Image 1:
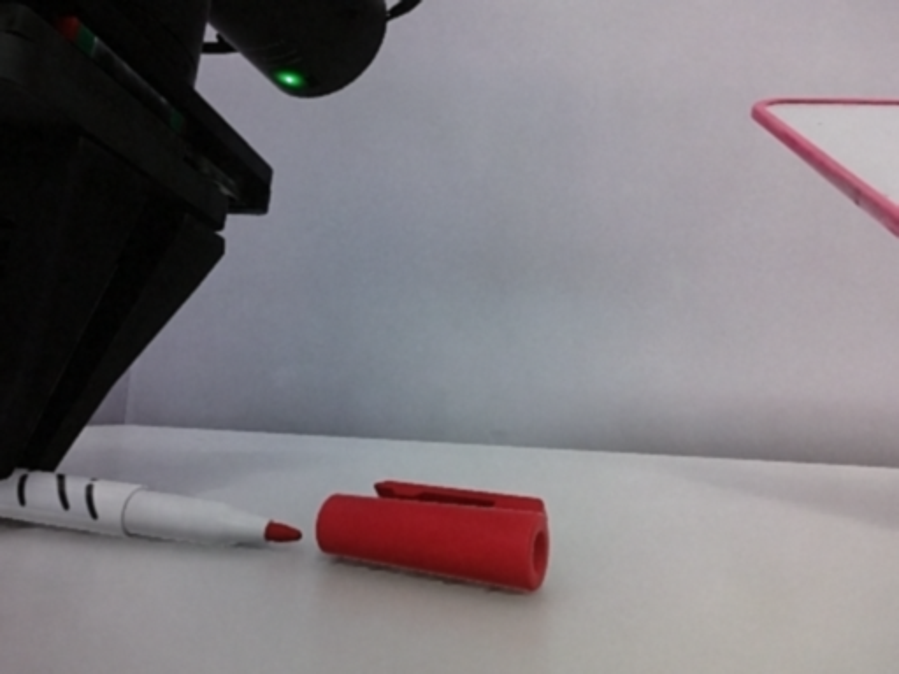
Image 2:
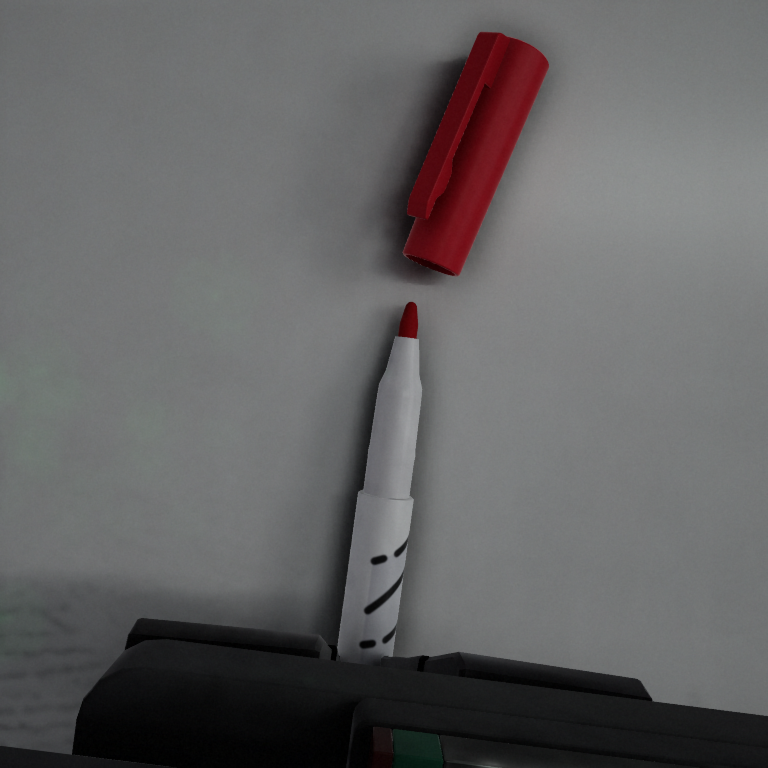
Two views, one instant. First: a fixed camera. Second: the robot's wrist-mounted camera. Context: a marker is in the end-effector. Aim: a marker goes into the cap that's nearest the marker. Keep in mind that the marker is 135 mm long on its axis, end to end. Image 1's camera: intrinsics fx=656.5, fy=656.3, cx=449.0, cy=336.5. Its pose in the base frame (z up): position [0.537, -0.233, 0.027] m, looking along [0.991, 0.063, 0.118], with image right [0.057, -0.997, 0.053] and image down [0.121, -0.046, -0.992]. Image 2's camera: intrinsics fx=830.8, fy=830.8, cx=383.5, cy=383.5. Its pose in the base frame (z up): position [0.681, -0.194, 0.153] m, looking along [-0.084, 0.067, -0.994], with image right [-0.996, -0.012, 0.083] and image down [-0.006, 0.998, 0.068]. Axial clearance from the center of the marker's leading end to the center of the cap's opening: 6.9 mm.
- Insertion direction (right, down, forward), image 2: [0.38, -0.93, -0.04]
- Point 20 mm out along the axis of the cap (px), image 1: (248, 512)
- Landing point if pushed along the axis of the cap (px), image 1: (332, 540)
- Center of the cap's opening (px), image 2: (430, 265)
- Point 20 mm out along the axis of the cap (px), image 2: (387, 370)
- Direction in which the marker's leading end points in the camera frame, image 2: [0.13, -0.99, 0.00]
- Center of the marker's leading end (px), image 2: (412, 301)
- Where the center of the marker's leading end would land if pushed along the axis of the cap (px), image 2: (426, 265)
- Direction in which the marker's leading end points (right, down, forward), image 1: [0.98, 0.08, -0.19]
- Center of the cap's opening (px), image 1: (332, 523)
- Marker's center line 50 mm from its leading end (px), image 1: (73, 501)
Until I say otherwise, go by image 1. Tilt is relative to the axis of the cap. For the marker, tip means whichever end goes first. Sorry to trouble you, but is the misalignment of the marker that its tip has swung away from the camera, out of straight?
Yes
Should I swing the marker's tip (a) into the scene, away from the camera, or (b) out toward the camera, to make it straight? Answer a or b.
b
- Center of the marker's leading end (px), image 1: (301, 536)
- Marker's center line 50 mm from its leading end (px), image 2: (375, 575)
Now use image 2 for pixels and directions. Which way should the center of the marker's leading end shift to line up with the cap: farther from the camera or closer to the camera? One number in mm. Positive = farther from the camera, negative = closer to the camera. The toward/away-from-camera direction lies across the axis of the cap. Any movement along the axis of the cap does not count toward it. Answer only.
-3.1
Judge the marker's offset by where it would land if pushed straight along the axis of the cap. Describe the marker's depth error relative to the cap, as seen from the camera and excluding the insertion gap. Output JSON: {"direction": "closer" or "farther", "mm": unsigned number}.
{"direction": "farther", "mm": 3.1}
